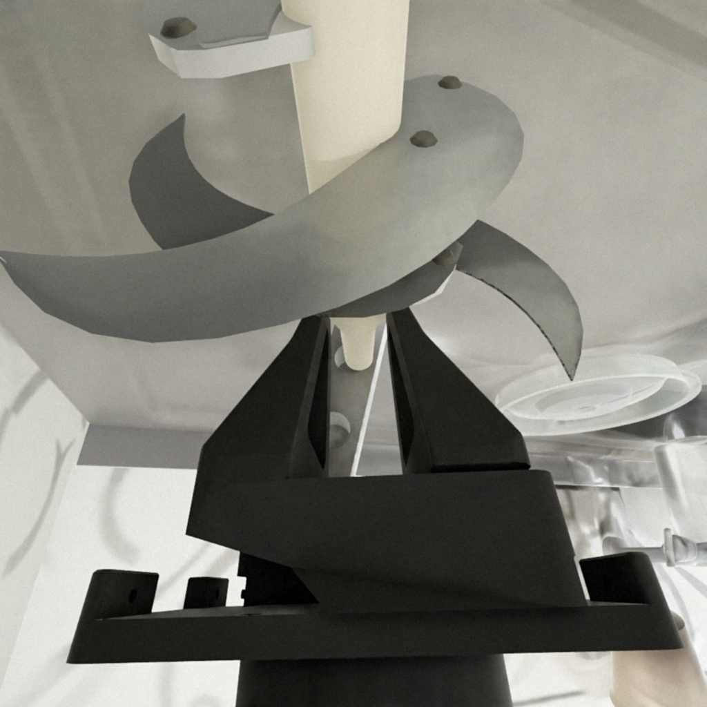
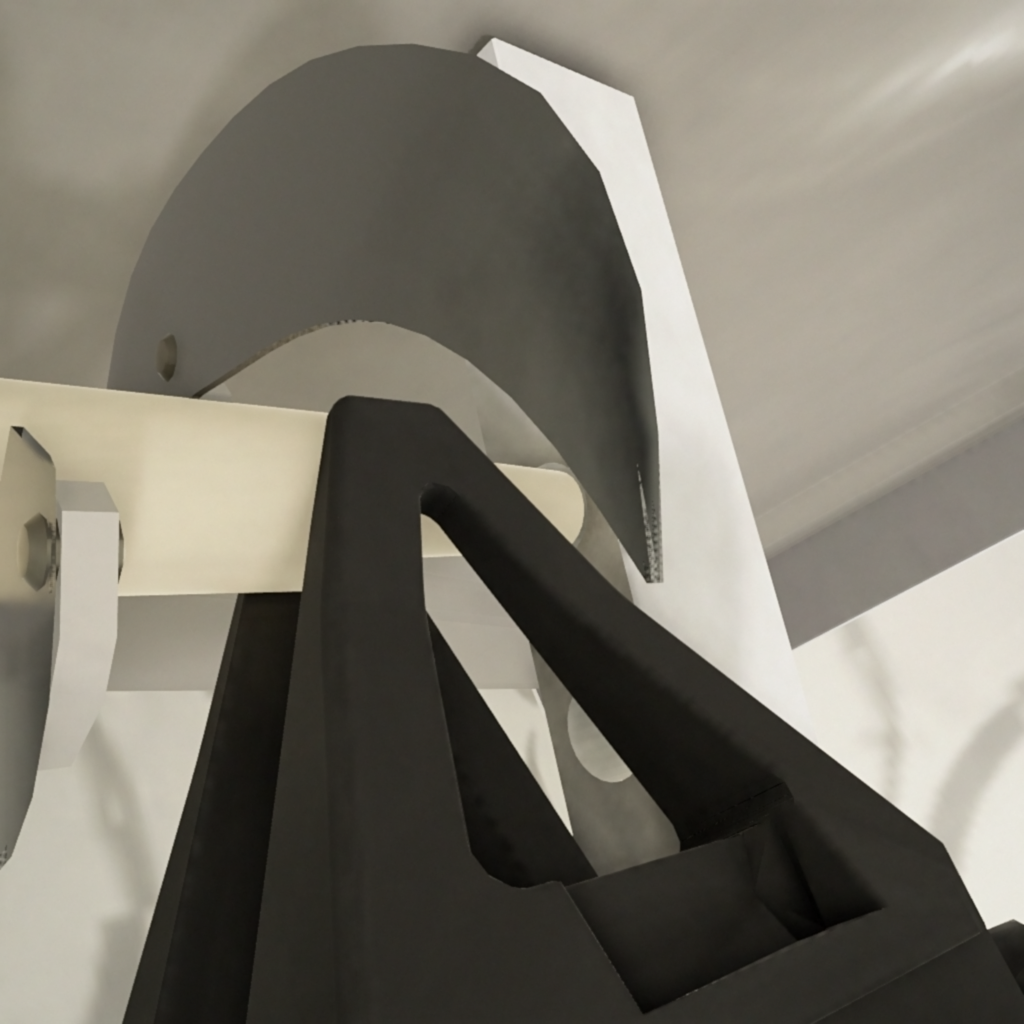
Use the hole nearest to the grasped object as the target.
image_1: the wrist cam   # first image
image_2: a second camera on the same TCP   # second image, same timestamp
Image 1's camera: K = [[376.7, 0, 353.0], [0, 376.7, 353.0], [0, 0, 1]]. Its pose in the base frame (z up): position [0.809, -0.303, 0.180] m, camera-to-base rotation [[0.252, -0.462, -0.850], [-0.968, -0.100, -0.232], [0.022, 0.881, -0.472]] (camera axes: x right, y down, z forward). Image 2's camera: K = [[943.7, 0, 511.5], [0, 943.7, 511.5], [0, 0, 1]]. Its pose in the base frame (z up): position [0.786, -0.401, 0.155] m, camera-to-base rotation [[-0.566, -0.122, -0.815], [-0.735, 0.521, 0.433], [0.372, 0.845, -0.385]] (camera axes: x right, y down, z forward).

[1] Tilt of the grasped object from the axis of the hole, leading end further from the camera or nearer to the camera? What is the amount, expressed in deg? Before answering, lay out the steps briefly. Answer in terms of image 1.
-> If it were straight, the grasped object would be seen about 27° from end-on
It's seen about 31° from end-on
Its tail end leans 31 - 27 = 4° further from the camera, so its leading end points nearer to the camera
=> 4 degrees nearer
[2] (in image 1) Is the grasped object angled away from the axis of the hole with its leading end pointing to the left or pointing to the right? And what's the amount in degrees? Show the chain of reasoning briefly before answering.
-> Leading end at [358, 358]
50 mm back along its center line: [355, 279]
If it were straight, that would be at [359, 287]
The difference has a component of 3.5 px to the left
At about 3.07 px/mm, that's 3.5 / 3.07 = 1.1 mm
Its tail end leans asin(1.1 / 50) = 1° that way, so its leading end points to the right
=> 1 degree right
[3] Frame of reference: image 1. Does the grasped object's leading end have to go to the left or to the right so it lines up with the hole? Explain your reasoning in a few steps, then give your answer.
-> Leading end at [358, 358], hole at [351, 357]
Gap along the axis ≈ 3.0 mm
Pushed straight in, it lands at [358, 361]
Its miss has a component of 7.6 px to the right
Scale that way ≈ 2.23 px/mm
Offset = 7.6 / 2.23 = 3.4 mm
=> left
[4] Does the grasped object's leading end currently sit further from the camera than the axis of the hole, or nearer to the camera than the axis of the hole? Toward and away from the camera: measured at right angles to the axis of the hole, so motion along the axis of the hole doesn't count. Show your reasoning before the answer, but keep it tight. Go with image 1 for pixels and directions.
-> Image 1: leading end at [358, 358], hole at [351, 357]
Image 2: leading end at [556, 511], hole at [551, 511]
Let g be the gap along the axis, d the offset away from image 1's camera, and s the offset to the right in image 1
s ≈ 3.4 mm
In image 1 it looks -0.5 mm out along the axis: 0.46 g + 0.89 d - 0.02 s = -0.5
In image 2 it looks -0.7 mm out along the axis: 0.71 g + 0.36 d - 0.61 s = -0.7
Solving: g = 3.0 mm, d = -2.0 mm
=> nearer
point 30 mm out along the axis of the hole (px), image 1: [350, 321]
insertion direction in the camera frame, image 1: [0.01, 0.47, 0.88]
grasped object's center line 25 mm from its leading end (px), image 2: [416, 505]
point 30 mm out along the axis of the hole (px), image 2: [392, 515]
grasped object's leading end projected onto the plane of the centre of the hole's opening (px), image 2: [570, 510]
